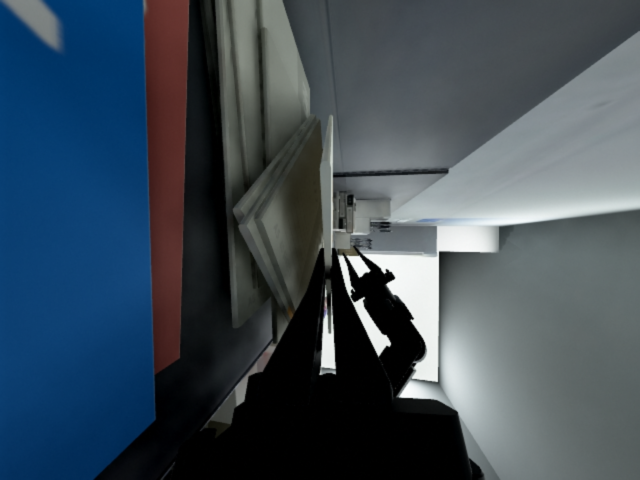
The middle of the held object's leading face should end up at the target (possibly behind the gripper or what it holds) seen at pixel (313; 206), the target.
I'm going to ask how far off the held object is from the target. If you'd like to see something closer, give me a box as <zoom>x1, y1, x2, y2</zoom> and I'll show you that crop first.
<zoom>100, 20, 490, 410</zoom>
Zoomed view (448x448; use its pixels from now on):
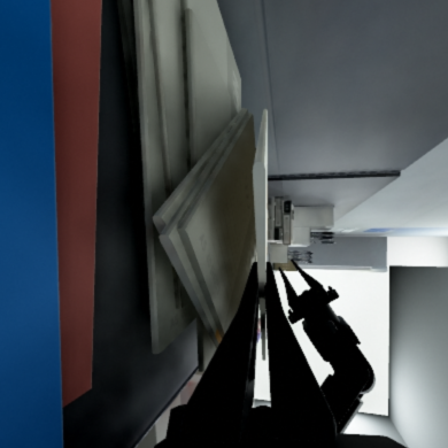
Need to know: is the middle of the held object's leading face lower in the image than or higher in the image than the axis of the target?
higher
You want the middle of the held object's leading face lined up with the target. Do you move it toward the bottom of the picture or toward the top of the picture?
down
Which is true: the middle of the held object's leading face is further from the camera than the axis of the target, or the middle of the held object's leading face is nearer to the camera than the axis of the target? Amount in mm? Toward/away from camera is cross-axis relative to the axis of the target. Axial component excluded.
Can't tell exactly from this view: somewhere between 1.0 mm further and 23.0 mm further. I'd look again from closer, or from another side.
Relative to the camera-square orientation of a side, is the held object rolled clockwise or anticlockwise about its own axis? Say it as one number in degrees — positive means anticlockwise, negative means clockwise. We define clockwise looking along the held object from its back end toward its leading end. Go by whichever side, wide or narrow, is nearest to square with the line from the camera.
27
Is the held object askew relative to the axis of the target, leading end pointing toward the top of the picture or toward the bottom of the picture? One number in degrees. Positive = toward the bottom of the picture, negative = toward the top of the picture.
1
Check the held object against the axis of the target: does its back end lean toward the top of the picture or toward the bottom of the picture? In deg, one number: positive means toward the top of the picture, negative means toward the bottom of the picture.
1
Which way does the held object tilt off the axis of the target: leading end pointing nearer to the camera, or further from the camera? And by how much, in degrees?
5° nearer
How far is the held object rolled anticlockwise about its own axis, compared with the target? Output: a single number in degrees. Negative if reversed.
-5
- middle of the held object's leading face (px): (262, 211)
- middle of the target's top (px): (245, 214)
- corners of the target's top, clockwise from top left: (253, 112), (261, 209), (233, 356), (185, 229)
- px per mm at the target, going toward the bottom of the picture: 1.1
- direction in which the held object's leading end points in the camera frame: [-1.00, 0.01, 0.08]
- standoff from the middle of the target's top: 15.1 mm
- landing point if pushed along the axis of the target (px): (246, 211)
